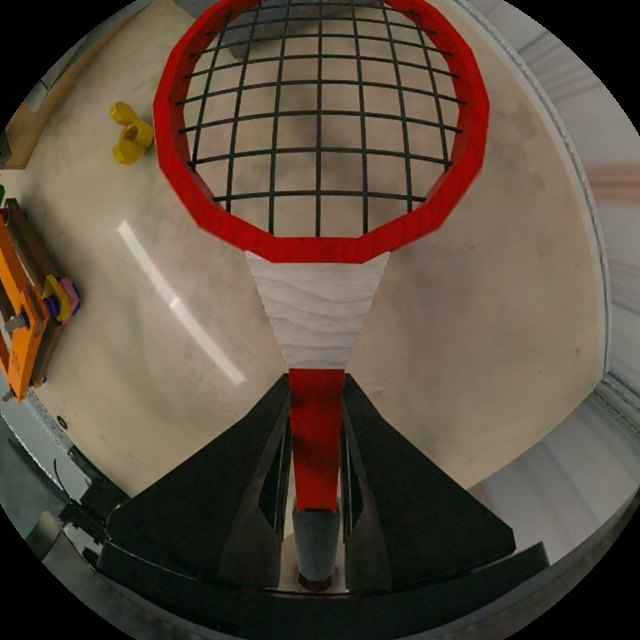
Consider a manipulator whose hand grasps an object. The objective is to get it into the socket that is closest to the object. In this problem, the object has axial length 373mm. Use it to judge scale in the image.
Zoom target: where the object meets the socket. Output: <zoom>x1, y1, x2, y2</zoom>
<zoom>270, 500, 380, 610</zoom>
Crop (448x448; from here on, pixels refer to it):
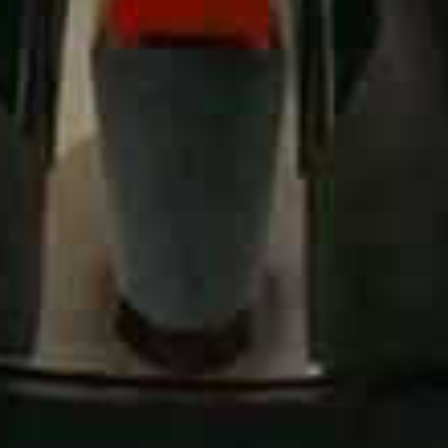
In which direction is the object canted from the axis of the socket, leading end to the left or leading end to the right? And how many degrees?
3° right
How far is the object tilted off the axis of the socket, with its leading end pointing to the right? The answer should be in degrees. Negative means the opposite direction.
3
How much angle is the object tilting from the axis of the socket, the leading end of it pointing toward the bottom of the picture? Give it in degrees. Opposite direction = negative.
8
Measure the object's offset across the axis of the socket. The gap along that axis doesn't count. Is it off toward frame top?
Yes
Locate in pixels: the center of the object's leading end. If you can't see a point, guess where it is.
(190, 274)
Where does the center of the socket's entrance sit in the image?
(189, 310)
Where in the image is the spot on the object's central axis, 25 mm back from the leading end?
(190, 222)
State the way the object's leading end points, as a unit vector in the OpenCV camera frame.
[-0.01, 0.98, 0.21]
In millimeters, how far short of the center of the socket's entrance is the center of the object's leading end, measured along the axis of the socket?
Can't tell exactly when looking along the axis: about 0 to 17 mm. A look from the side would settle it.
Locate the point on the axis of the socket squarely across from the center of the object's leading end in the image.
(191, 305)
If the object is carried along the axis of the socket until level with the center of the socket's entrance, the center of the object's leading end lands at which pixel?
(188, 280)
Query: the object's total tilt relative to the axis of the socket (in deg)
9
